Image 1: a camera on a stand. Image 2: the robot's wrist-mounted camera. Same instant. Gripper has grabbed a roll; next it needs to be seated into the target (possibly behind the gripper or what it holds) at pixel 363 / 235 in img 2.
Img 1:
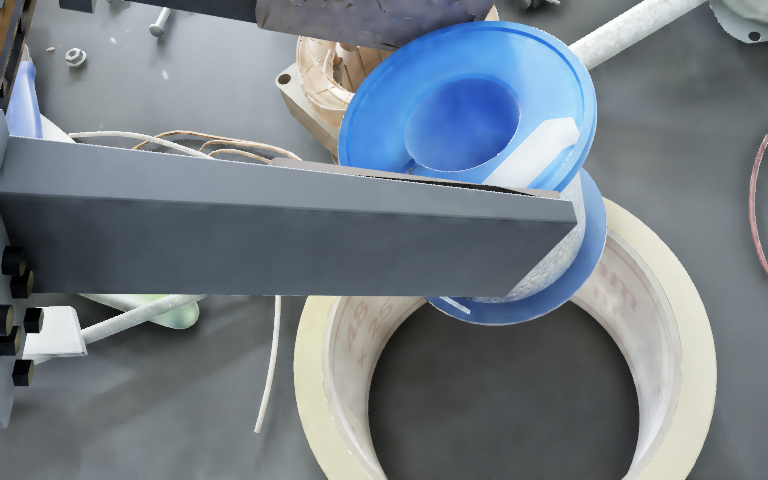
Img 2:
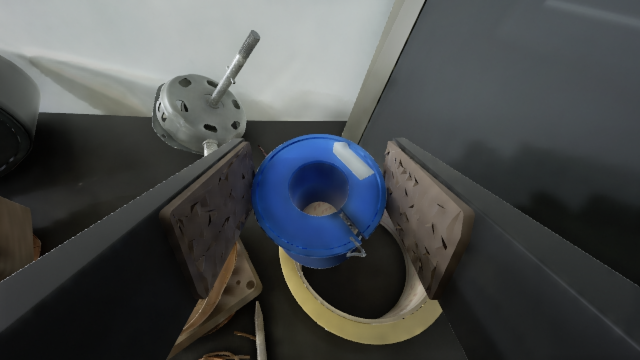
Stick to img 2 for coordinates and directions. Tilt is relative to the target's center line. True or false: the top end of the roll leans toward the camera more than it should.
True

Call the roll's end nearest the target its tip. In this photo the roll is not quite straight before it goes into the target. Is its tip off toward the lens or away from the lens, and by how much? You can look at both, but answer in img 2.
Away from the lens, 8°

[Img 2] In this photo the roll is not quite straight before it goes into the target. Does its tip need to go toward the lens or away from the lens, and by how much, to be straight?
Toward the lens, 8°

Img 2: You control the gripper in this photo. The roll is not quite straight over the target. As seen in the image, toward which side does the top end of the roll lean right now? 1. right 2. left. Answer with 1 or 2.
1

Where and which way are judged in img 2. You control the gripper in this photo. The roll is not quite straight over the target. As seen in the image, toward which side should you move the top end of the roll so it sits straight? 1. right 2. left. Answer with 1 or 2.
2

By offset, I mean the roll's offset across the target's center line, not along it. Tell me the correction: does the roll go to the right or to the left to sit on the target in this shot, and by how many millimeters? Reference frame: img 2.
To the right, 25.8 millimeters

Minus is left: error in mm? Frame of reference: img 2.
-25.8 mm
